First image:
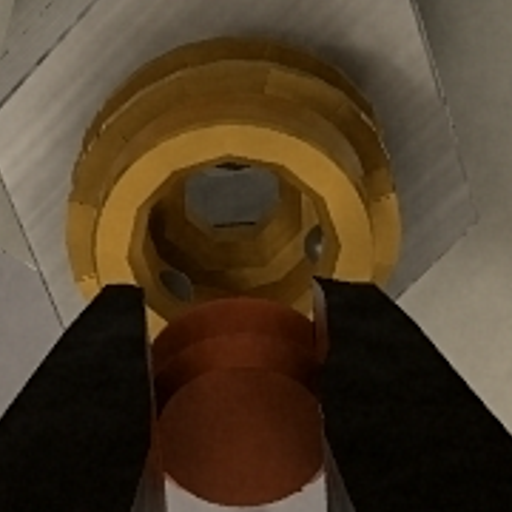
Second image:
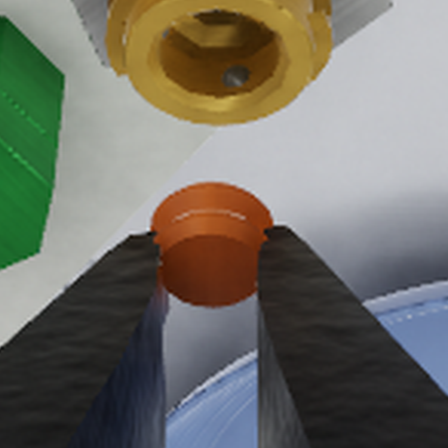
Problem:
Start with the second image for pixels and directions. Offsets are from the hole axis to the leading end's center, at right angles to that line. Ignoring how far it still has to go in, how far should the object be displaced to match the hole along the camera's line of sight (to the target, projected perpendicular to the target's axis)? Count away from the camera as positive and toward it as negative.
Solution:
-2.0 mm
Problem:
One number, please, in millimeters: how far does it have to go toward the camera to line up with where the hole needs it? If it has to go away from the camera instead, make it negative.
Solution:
+2.0 mm
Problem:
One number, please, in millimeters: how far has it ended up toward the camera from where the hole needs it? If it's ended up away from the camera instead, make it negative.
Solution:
-2.0 mm
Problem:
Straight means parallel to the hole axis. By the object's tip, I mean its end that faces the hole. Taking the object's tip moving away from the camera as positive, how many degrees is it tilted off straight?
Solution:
4.2°
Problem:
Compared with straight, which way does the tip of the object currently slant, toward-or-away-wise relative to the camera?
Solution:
Away from the camera
